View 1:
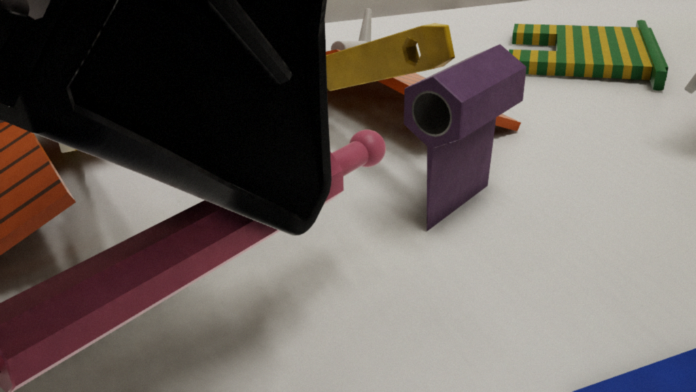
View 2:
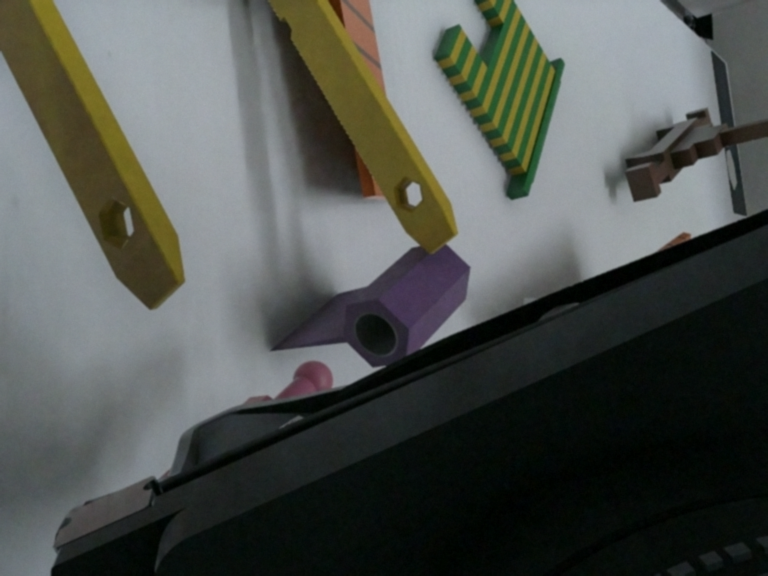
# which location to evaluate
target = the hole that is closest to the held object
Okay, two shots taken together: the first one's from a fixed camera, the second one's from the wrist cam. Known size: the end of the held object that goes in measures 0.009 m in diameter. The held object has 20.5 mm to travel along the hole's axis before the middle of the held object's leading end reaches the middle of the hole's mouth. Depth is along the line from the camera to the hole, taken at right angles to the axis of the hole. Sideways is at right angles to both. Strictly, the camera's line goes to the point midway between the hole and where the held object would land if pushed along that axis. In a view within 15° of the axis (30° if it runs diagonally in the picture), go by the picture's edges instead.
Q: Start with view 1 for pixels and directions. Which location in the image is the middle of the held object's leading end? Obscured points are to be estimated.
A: (378, 142)

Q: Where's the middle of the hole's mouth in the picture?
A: (431, 113)

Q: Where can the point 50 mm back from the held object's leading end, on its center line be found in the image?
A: (224, 227)

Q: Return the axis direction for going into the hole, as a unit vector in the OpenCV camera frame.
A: [0.63, -0.38, 0.68]

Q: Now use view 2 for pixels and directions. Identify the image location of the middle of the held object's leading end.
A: (323, 370)

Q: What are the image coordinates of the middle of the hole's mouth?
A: (375, 334)

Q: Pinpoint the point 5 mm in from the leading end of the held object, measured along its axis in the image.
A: (311, 381)

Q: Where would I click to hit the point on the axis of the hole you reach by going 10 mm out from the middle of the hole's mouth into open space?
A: (354, 354)

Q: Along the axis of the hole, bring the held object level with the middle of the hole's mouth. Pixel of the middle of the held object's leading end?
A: (368, 328)

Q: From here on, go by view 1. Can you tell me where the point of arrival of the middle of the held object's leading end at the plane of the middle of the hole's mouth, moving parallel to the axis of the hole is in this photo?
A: (424, 116)

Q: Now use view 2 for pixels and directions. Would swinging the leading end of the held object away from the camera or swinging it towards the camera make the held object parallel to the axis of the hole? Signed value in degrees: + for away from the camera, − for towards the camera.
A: 0.2

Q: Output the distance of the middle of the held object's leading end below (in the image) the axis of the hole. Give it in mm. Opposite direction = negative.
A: -2.4

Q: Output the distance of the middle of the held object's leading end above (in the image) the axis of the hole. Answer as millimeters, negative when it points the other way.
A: 2.4

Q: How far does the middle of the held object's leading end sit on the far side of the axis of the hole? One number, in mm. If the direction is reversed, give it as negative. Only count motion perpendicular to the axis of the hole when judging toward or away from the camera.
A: 0.2

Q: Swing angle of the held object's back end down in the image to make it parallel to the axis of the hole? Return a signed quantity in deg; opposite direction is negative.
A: -0.2
